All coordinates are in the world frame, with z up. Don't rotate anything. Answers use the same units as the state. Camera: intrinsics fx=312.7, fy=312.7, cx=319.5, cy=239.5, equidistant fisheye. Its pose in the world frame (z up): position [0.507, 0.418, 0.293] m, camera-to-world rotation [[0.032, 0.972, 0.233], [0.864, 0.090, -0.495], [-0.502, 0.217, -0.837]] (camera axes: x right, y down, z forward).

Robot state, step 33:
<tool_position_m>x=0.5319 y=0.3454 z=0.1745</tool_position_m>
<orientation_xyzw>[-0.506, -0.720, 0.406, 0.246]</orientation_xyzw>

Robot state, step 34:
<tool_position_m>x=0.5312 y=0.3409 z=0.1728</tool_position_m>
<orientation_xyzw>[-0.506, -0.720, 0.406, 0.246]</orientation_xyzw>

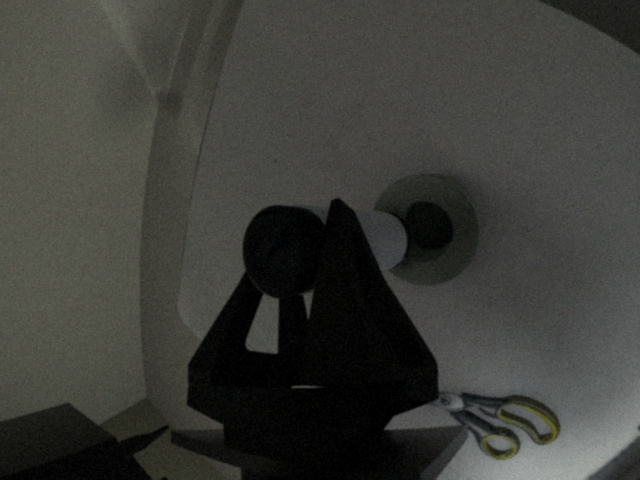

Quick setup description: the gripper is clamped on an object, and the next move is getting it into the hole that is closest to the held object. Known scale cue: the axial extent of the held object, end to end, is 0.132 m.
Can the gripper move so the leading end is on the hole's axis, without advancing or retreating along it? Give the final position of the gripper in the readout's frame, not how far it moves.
x=0.5232 y=0.3689 z=0.1728
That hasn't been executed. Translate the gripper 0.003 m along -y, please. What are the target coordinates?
x=0.5312 y=0.3379 z=0.1728
